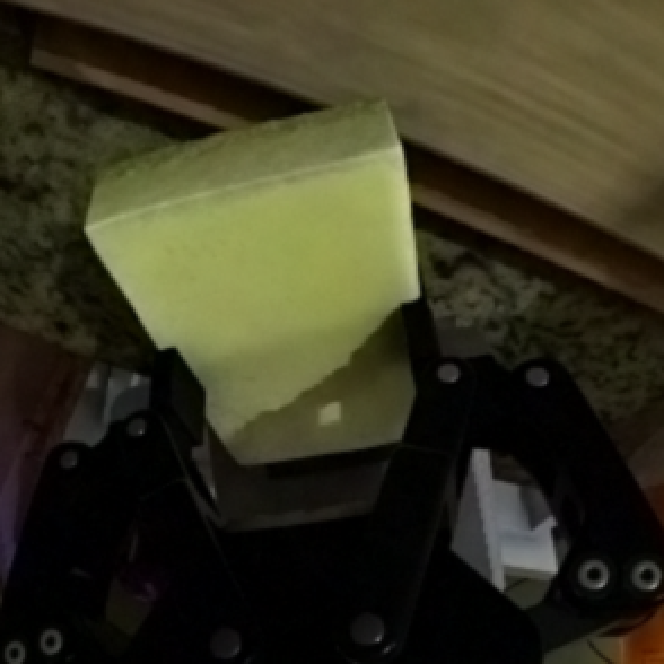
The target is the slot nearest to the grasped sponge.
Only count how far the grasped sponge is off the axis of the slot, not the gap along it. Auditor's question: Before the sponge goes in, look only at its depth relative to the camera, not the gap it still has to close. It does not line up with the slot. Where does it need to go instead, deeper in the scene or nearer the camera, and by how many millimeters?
Deeper in the scene, 4.6 mm

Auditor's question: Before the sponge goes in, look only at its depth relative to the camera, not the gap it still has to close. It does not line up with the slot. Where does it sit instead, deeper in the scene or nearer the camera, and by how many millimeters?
Nearer the camera, 4.6 mm

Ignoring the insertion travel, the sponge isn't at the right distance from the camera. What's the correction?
Move it farther from the camera.

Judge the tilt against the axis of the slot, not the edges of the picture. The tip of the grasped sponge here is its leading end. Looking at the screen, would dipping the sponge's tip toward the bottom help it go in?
No

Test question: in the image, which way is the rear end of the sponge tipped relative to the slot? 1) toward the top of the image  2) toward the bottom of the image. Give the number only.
1

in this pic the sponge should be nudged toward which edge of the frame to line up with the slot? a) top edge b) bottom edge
b

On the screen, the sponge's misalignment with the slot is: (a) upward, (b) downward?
(a) upward

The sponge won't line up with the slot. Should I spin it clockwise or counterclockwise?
Spin it 3° clockwise.

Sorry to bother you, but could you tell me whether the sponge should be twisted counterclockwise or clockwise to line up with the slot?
Clockwise
